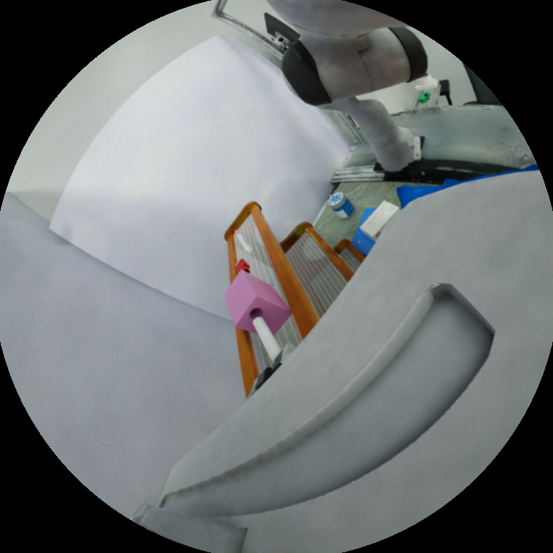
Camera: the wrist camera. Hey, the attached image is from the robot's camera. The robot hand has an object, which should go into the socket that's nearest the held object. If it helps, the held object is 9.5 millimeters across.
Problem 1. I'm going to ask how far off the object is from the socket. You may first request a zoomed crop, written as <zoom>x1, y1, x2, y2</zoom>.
<zoom>200, 280, 300, 380</zoom>
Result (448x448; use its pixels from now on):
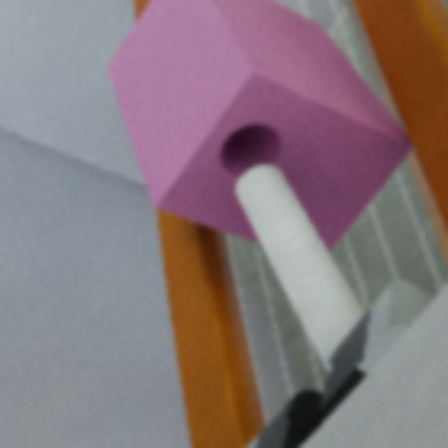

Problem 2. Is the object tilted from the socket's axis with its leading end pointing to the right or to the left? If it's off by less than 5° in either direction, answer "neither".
neither

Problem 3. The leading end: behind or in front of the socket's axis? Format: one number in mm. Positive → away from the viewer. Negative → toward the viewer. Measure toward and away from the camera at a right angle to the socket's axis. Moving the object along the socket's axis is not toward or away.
2.9

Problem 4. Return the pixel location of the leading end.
(259, 185)

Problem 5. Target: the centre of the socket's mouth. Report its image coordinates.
(251, 150)

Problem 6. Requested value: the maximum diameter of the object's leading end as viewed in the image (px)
50 px

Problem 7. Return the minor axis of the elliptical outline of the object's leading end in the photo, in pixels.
37 px

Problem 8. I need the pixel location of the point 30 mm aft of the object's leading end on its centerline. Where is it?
(318, 292)

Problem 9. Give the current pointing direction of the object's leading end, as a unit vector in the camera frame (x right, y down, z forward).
[-0.39, -0.42, 0.82]

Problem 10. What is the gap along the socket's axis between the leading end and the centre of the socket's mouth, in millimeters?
6.8 mm

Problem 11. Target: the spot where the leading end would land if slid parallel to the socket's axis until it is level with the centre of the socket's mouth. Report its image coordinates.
(249, 164)

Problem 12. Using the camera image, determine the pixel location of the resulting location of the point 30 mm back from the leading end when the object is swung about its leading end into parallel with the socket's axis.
(317, 293)

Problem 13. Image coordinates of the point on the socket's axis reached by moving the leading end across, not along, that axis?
(262, 171)

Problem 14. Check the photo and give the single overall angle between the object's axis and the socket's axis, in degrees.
0.5°
